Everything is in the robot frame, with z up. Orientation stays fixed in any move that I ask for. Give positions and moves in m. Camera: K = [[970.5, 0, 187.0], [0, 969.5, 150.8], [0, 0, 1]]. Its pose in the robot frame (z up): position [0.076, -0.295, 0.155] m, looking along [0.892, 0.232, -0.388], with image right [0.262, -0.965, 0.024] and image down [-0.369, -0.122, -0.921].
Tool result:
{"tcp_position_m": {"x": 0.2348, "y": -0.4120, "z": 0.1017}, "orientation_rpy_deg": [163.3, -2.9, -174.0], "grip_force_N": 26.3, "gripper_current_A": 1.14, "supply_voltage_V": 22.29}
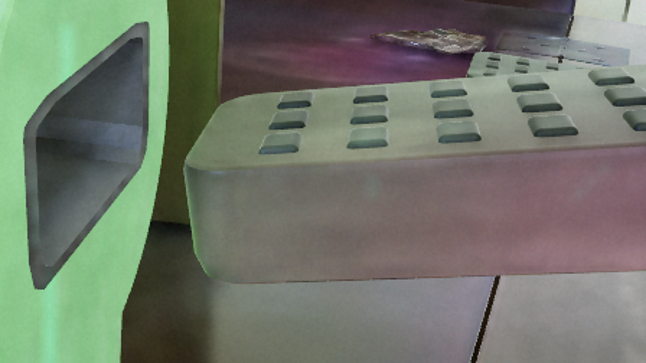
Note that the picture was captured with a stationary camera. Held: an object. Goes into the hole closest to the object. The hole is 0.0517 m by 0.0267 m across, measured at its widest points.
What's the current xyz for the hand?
{"x": 0.2348, "y": -0.4120, "z": 0.1017}
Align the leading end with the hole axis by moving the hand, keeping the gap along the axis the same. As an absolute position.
{"x": 0.2352, "y": -0.4120, "z": 0.1063}
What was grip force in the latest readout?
26.3 N
